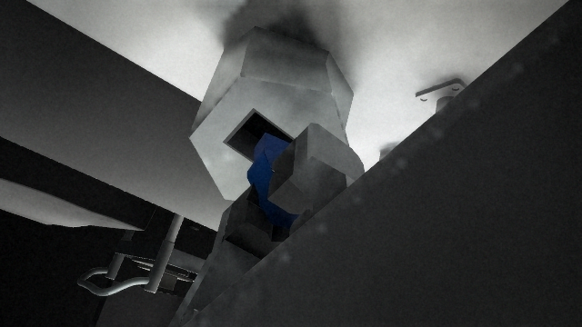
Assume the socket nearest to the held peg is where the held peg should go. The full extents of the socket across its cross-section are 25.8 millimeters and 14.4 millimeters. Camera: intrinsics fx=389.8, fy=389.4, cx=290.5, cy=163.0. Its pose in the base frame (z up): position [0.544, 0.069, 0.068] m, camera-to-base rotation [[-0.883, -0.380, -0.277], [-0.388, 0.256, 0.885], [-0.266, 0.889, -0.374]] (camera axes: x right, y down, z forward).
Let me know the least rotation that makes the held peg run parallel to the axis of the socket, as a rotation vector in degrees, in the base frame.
[4, 5, 3]
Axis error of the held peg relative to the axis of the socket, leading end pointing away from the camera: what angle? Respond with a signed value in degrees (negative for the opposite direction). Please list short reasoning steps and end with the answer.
If it were straight, the held peg would be seen about 33° from end-on
It's seen about 40° from end-on
Its back end leans 40 - 33 = 7° away from the camera, so its leading end points toward the camera
So: -7
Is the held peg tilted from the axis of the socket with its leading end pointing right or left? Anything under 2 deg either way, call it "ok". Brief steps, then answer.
Leading end at (287,152)
20 mm back along its center line: (291,201)
If it were straight, that would be at (287,195)
The difference has a component of 4.6 px right
At about 3.92 px/mm, that's 4.6 / 3.92 = 1.2 mm
Its back end leans asin(1.2 / 20) = 3° that way, so its leading end points left
So: Left
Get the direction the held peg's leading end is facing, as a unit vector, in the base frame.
[0.10, 0.52, -0.85]
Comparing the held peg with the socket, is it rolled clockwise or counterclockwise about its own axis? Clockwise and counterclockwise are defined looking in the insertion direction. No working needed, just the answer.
Counterclockwise
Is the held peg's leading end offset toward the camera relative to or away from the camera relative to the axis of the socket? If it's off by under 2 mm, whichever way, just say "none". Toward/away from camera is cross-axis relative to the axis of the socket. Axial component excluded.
Toward
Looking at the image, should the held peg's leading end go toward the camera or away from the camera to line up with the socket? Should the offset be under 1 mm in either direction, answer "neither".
Away
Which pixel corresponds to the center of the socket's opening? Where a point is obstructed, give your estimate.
(273,150)
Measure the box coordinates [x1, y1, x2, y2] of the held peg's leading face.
[254, 132, 319, 170]
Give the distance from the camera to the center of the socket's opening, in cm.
12.4 cm
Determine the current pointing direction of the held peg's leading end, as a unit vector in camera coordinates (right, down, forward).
[-0.07, -0.66, 0.75]
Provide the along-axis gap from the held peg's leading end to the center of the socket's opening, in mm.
7.6 mm
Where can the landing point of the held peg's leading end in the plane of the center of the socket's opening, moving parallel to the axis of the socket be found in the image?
(286,139)
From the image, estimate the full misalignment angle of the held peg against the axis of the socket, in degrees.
7 deg
